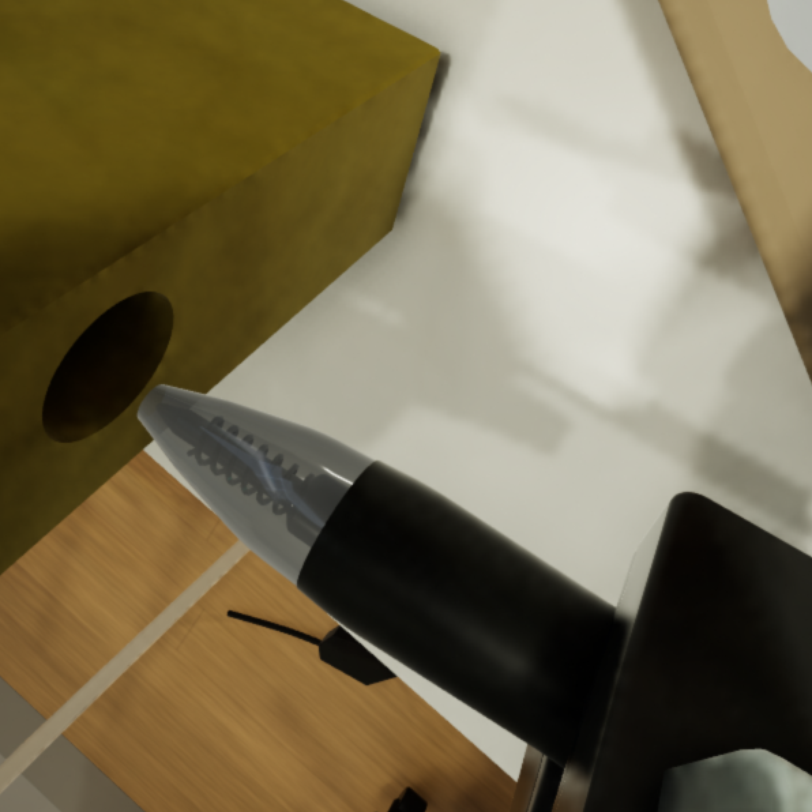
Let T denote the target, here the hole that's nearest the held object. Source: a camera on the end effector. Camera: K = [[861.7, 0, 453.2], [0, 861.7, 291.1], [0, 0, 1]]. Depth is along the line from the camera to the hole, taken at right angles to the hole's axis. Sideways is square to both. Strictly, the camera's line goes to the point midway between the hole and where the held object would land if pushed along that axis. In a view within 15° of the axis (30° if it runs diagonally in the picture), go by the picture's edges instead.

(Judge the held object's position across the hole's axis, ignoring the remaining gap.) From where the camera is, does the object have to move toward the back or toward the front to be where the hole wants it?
front

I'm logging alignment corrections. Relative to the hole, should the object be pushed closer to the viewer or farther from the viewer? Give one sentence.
It should be pushed closer to the viewer.

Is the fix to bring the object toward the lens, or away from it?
Toward the lens, 2.1 mm.
